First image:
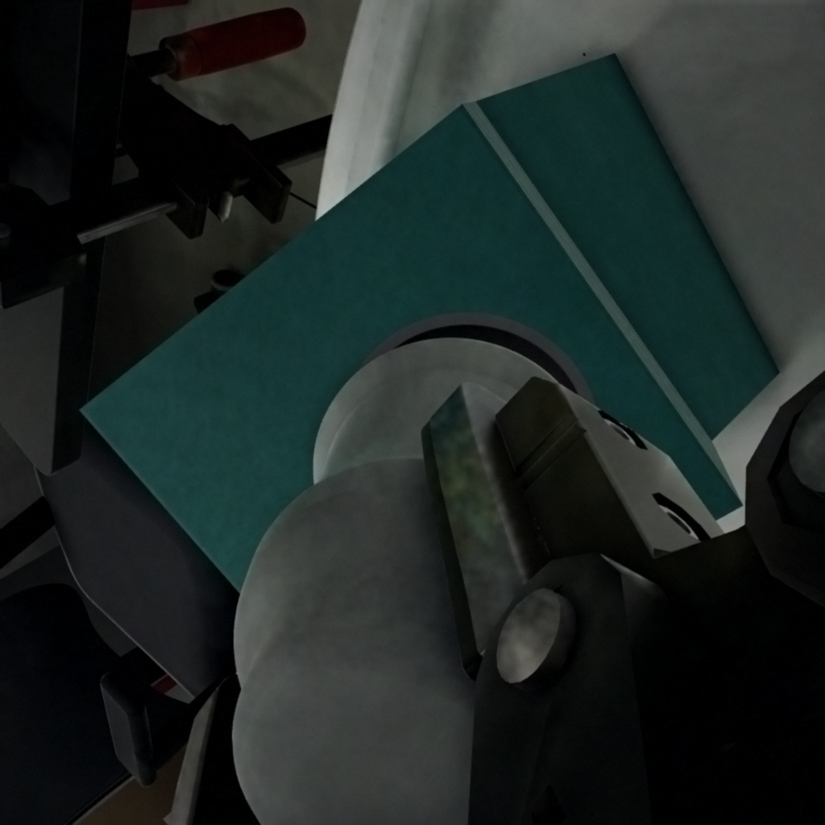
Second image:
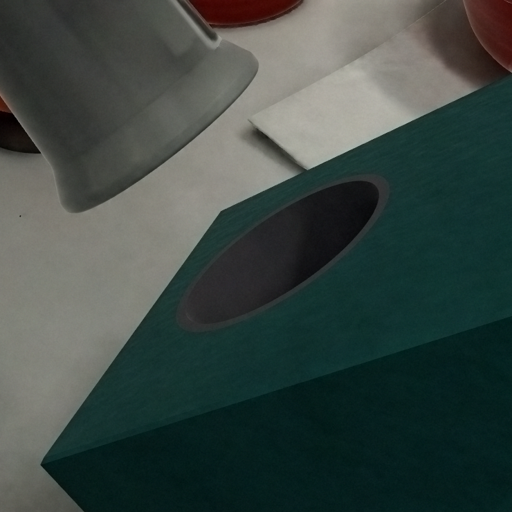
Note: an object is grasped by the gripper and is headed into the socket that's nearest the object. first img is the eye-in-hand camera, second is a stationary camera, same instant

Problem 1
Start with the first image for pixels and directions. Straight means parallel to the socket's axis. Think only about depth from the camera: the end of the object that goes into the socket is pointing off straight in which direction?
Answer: Away from the camera

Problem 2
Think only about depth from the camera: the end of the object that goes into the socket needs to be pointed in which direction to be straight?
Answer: Toward the camera

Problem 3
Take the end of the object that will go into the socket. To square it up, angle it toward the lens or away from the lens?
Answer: Toward the lens

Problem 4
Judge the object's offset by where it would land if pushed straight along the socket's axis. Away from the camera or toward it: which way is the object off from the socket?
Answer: toward
